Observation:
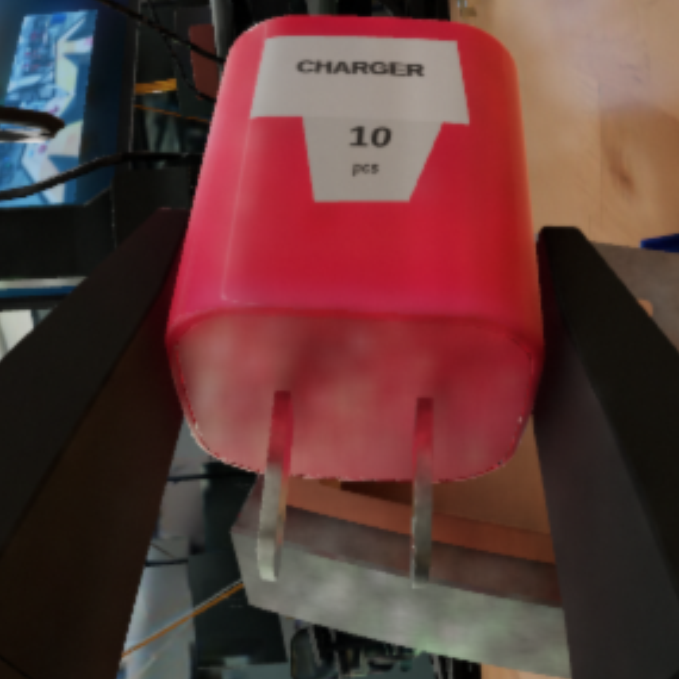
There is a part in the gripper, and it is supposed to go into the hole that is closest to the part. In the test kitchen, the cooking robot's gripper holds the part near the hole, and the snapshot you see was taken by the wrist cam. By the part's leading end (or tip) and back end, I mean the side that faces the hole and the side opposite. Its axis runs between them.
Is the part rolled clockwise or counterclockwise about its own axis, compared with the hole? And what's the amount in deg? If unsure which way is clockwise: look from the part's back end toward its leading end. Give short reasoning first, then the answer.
Across its leading end, its midline runs from (258, 331) to (469, 340)
Matched to the hole, that would run from (264, 310) to (466, 362)
So it's rolled about 15° counterclockwise
=> Counterclockwise, 15 deg

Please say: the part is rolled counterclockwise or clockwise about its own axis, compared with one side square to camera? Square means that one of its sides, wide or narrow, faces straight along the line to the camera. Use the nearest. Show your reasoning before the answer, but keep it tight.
Across its leading end, its midline runs from (258, 331) to (469, 340)
Square to the camera, that would run from (258, 336) to (469, 336)
So it's rolled about 3° clockwise
=> Clockwise

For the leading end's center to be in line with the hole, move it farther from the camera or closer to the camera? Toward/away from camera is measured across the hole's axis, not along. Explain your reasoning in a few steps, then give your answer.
Leading end at (363, 337), hole at (486, 397)
Gap along the axis ≈ 16.7 mm
Pushed straight in, it lands at (367, 423)
Its miss has a component of 29.3 px closer to the camera
Scale that way ≈ 5.84 px/mm
Offset = 29.3 / 5.84 = 5.0 mm
=> Farther

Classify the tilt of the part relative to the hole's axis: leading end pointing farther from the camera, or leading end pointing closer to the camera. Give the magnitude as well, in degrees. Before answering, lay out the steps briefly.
If it were straight, the part would be seen about 43° from end-on
It's seen about 33° from end-on
Its back end leans 43 - 33 = 10° closer to the camera, so its leading end points farther from the camera
=> Farther, 10 deg

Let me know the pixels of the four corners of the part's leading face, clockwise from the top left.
(275, 210), (465, 217), (472, 486), (239, 476)

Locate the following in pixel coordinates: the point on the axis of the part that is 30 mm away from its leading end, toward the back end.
(363, 165)

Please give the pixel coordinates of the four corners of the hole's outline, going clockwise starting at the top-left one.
(402, 279), (627, 316), (591, 540), (316, 483)

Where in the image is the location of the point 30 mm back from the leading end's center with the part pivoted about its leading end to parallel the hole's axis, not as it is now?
(356, 127)
